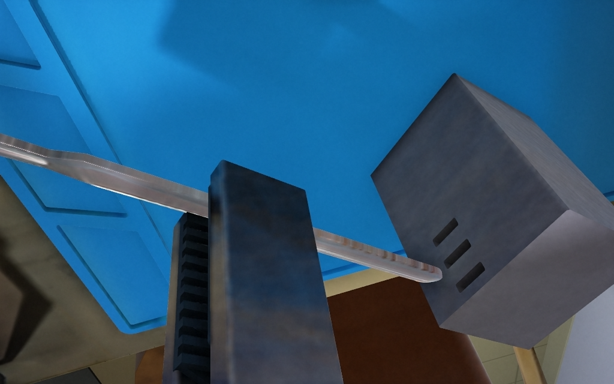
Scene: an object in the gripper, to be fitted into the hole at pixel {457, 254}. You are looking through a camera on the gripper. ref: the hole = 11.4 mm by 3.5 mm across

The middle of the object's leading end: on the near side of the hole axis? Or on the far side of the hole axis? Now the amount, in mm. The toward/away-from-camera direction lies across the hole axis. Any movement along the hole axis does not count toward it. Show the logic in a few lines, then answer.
Leading end at (437, 278), hole at (457, 254)
Gap along the axis ≈ 3.0 mm
Pushed straight in, it lands at (443, 280)
Its miss has a component of 4.7 px to the far side
Scale that way ≈ 2.34 px/mm
Offset = 4.7 / 2.34 = 2.0 mm
Final answer: Far side, 2.0 mm

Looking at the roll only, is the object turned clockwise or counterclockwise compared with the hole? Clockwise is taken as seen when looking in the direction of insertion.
Clockwise

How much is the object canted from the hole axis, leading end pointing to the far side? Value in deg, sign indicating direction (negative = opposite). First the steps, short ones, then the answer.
If it were straight, the object would be seen about 46° from end-on
It's seen about 45° from end-on
Its tail end leans 46 - 45 = 1° to the near side, so its leading end points to the far side
Final answer: +1

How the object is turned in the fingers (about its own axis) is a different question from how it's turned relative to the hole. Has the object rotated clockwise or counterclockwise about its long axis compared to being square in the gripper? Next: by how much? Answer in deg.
Clockwise, 18 degrees

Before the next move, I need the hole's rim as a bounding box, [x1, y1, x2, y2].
[443, 238, 471, 269]

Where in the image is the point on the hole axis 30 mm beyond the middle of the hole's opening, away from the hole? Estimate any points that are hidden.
(385, 228)

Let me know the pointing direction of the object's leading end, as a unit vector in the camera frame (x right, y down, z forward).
[0.82, 0.30, 0.48]

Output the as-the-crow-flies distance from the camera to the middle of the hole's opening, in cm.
17.4 cm

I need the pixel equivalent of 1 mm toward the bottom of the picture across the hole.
3.2

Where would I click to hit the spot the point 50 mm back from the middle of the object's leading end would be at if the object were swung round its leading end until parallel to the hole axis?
(305, 237)
